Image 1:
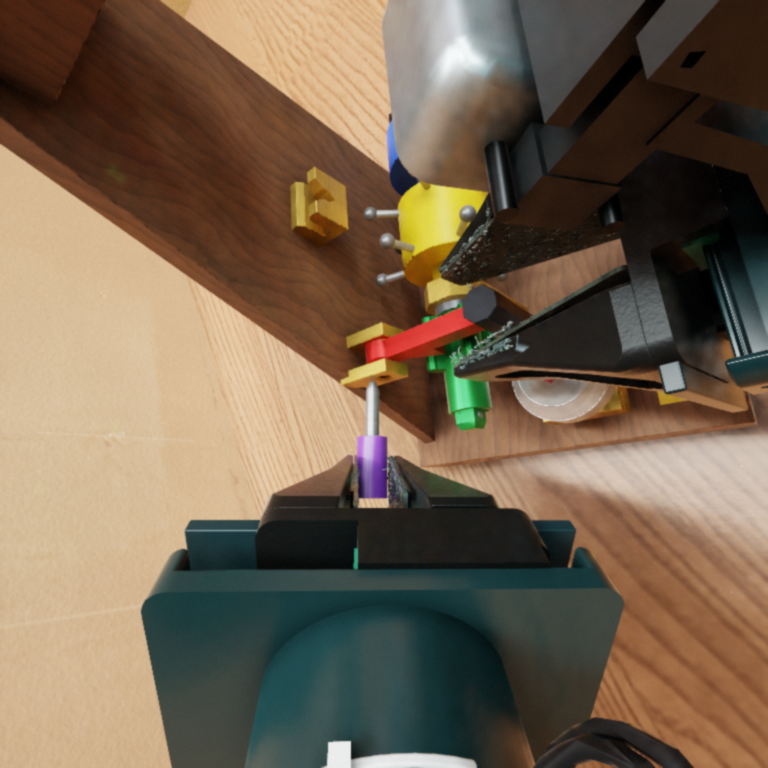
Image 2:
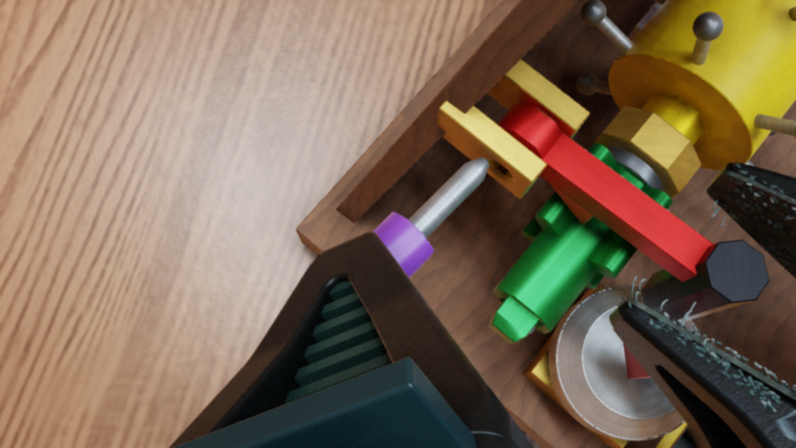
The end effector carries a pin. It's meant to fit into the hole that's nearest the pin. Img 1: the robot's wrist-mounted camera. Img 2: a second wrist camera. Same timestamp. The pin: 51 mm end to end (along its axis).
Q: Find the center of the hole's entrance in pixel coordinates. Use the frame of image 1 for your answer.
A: (384,378)

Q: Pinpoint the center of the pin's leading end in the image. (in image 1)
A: (372,382)

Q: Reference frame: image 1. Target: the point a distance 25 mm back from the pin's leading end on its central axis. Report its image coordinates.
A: (372,437)

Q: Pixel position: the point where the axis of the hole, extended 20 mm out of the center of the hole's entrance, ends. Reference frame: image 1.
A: (387,421)

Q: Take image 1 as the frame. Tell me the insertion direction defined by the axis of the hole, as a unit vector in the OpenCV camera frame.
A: [-0.08, -0.96, 0.25]

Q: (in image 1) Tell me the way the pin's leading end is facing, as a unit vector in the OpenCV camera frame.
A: [0.00, -0.97, 0.24]

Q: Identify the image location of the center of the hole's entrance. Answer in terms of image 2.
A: (500,170)

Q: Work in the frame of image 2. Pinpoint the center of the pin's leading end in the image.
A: (485,160)

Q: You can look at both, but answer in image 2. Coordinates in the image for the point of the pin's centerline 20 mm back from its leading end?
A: (427,218)

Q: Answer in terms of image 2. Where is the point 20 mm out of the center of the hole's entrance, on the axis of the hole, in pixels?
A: (448,232)

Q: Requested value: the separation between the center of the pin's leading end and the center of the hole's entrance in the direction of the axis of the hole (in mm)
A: 1

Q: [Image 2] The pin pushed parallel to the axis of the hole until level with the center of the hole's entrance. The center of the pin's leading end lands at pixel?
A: (489,156)

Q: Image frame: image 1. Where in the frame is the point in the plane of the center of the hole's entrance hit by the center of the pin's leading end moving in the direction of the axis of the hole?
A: (372,379)

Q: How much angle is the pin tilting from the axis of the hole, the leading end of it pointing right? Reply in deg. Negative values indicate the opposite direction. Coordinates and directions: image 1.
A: 5

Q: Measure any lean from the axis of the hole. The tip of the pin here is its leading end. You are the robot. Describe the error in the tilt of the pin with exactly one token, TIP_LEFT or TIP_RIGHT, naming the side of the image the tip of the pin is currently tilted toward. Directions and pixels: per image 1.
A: TIP_RIGHT

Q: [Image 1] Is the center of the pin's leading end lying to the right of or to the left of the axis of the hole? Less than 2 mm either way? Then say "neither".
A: left

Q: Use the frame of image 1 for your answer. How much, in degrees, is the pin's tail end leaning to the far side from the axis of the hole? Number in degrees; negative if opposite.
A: 1

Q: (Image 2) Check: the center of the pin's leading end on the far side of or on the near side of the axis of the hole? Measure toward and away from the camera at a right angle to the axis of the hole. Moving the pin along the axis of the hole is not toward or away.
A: near side

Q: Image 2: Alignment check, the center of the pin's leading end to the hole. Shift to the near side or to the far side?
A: far side

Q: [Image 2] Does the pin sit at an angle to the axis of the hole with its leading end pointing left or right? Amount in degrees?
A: 4° right
